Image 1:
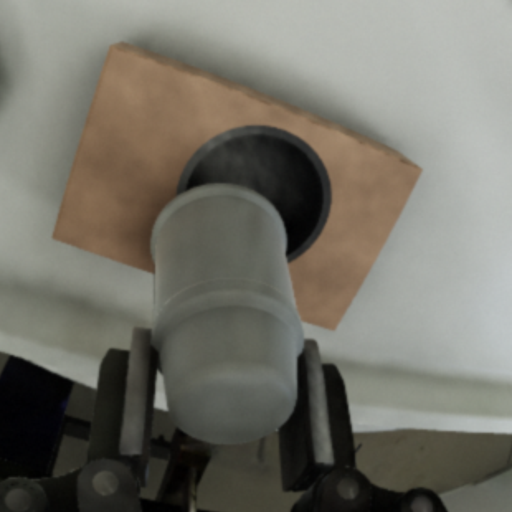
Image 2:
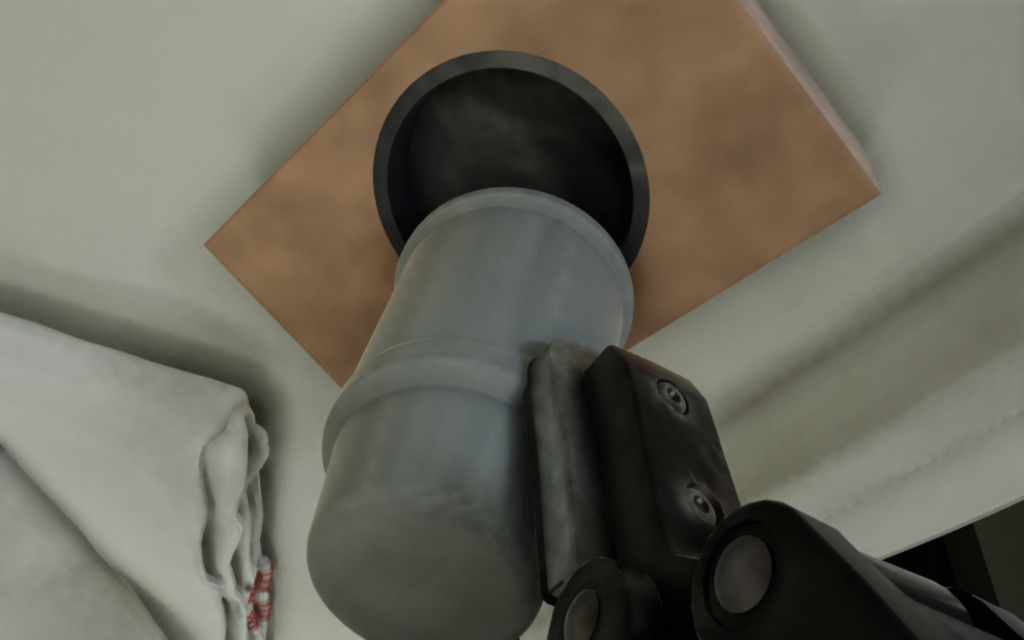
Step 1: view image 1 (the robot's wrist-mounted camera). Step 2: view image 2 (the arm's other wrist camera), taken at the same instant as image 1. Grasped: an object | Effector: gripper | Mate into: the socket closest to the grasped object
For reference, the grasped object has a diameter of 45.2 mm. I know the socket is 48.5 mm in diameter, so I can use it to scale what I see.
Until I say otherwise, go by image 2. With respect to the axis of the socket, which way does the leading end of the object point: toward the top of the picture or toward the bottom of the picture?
up

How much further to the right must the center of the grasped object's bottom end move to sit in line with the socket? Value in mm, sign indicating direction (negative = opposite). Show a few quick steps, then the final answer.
Leading end at [513, 297], socket at [505, 198]
Gap along the axis ≈ 8.9 mm
Pushed straight in, it lands at [525, 277]
Its miss has a component of 19.9 px to the right
Scale that way ≈ 4.99 px/mm
Offset = 19.9 / 4.99 = 4.0 mm
So: -4.0

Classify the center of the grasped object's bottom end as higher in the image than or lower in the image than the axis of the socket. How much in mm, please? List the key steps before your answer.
Leading end at [513, 297], socket at [505, 198]
Gap along the axis ≈ 8.9 mm
Pushed straight in, it lands at [525, 277]
Its miss has a component of 77.3 px toward the bottom of the picture
Scale that way ≈ 4.75 px/mm
Offset = 77.3 / 4.75 = 16.3 mm
So: lower, 16.3 mm

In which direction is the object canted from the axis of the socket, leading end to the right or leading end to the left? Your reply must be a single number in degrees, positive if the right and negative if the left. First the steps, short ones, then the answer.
Leading end at [513, 297]
50 mm back along its center line: [459, 470]
If it were straight, that would be at [421, 454]
The difference has a component of 37.5 px to the right
At about 6.93 px/mm, that's 37.5 / 6.93 = 5.4 mm
Its rear end leans asin(5.4 / 50) = 6° that way, so its leading end points to the left
So: -6
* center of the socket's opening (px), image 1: [254, 202]
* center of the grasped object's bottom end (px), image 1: [218, 242]
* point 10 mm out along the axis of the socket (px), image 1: [258, 213]
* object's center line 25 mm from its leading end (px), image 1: [222, 288]
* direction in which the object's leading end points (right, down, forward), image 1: [0.03, -0.47, 0.88]
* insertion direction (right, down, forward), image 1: [0.05, -0.36, 0.93]
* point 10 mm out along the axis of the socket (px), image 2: [491, 216]
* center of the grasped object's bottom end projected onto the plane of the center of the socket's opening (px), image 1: [217, 231]
